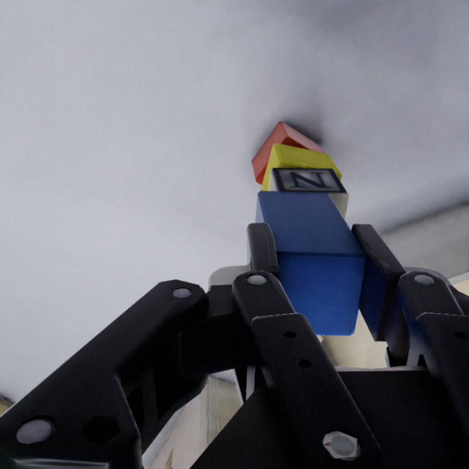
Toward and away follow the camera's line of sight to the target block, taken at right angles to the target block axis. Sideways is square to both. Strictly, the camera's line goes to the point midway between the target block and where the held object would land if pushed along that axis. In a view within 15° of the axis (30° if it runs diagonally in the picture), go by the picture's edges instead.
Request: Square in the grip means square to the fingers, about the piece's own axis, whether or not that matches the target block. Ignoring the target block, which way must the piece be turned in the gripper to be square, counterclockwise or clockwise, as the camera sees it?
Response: It must be turned counterclockwise in the gripper.

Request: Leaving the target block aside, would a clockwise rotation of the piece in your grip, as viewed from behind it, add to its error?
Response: Yes

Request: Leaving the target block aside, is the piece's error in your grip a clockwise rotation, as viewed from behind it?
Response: Yes

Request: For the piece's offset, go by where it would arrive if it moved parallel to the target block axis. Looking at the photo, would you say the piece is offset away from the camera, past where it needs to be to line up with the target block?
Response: No

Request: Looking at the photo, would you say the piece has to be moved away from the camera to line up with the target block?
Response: Yes

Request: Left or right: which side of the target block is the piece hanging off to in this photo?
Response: left

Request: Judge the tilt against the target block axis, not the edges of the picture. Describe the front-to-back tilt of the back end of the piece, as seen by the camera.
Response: Leaning toward the camera
